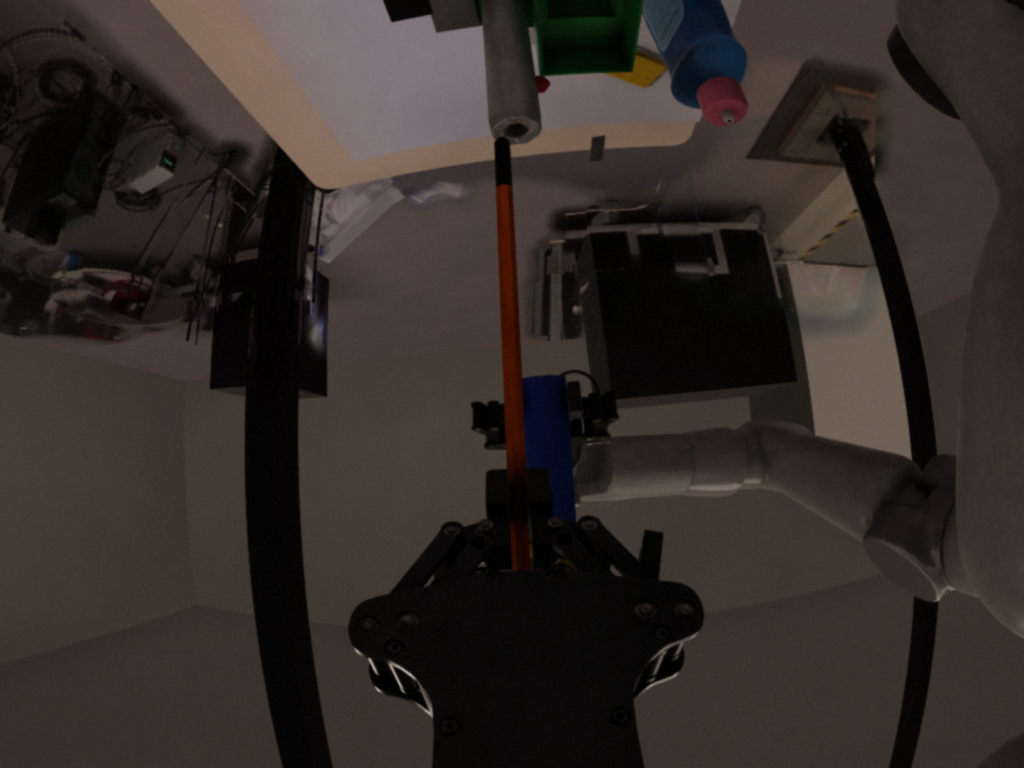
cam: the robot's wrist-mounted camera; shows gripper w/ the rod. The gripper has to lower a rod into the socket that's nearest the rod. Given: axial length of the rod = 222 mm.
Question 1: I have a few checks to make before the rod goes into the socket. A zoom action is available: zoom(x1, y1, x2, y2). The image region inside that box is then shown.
zoom(440, 90, 550, 200)
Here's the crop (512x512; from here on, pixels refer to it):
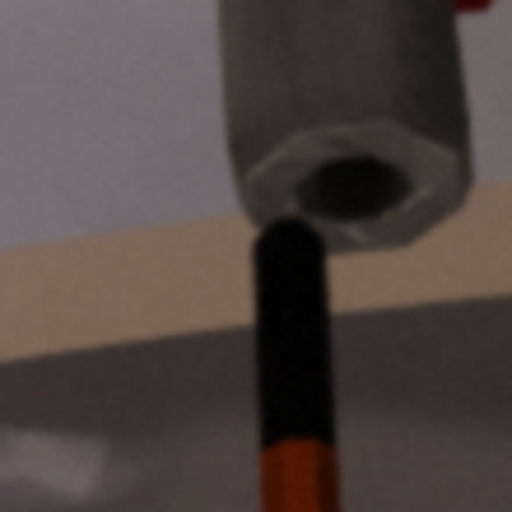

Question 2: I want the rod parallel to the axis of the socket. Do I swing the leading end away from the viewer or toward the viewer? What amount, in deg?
toward, 1 degree

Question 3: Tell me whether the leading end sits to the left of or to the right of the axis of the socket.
left

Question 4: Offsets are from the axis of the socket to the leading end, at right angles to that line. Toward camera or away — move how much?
4 mm away from the camera.

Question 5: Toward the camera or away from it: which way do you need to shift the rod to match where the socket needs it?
Away

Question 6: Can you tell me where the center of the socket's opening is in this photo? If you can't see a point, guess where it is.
[355, 192]

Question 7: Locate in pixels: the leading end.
[288, 228]

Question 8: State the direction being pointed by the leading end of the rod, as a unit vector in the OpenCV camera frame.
[-0.04, -0.98, 0.17]

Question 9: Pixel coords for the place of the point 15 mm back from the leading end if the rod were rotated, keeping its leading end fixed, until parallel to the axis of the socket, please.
[297, 350]

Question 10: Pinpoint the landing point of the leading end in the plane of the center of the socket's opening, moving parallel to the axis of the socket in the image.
[283, 174]
